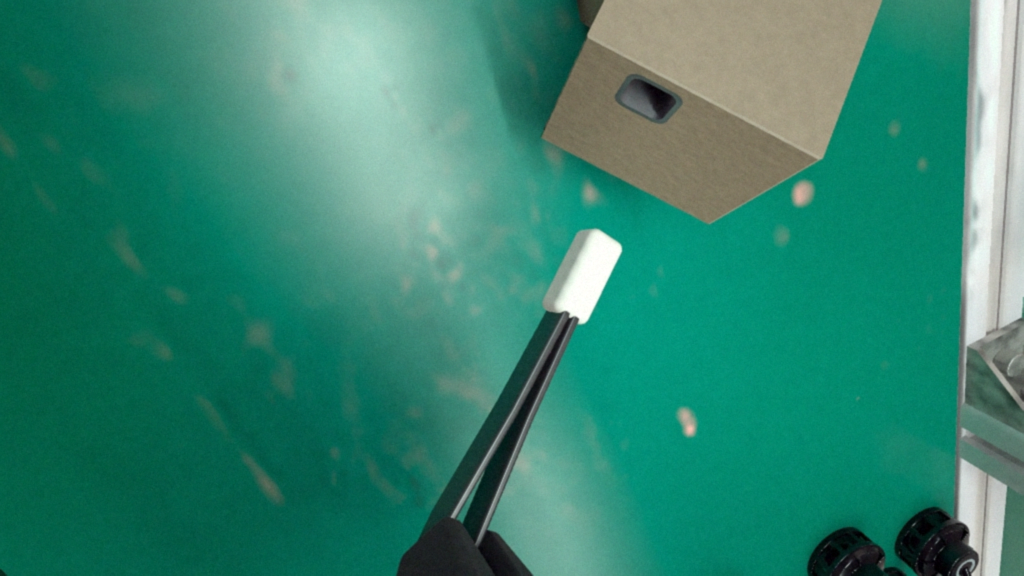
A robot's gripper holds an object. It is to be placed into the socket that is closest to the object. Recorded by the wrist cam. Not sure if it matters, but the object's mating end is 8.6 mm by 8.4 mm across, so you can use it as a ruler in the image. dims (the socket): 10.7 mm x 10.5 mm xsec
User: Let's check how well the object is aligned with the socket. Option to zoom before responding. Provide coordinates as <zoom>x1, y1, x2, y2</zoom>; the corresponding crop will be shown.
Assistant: <zoom>310, 0, 760, 450</zoom>
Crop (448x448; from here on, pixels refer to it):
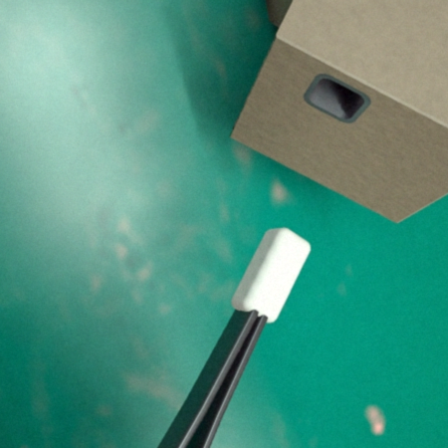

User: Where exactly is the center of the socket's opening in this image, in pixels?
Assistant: [335, 99]

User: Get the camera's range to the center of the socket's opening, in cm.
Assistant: 13.7 cm

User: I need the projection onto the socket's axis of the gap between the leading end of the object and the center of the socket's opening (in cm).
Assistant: 3.1 cm

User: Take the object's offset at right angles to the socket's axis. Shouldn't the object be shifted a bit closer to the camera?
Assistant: Yes

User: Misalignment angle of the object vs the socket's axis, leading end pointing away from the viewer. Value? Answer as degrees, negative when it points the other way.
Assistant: -4

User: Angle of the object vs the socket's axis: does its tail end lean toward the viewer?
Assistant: no

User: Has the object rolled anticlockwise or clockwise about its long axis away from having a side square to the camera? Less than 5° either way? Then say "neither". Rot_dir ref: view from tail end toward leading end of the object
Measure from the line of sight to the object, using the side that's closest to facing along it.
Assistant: clockwise

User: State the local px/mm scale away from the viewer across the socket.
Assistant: 2.7

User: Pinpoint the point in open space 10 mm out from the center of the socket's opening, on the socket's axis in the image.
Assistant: [318, 138]

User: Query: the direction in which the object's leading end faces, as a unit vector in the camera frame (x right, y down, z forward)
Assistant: [0.46, -0.88, 0.15]

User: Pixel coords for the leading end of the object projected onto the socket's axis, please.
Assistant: [279, 222]

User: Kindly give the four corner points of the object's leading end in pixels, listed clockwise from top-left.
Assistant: [265, 226], [285, 223], [316, 244], [295, 245]

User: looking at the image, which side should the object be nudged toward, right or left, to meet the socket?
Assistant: left

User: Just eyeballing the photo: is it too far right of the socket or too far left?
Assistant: It's too far right.

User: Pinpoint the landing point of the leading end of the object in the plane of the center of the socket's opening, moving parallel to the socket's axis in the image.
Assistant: [345, 115]

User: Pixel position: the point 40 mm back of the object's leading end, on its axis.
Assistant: [203, 408]

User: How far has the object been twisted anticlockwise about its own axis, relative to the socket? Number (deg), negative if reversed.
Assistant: -17

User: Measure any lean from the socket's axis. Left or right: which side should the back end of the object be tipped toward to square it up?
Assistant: Right

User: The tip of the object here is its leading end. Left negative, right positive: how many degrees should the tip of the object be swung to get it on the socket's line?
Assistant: -2°

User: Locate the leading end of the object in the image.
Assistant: [290, 235]

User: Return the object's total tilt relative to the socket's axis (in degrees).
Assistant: 4°

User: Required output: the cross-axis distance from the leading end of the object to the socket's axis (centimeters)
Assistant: 0.5 cm
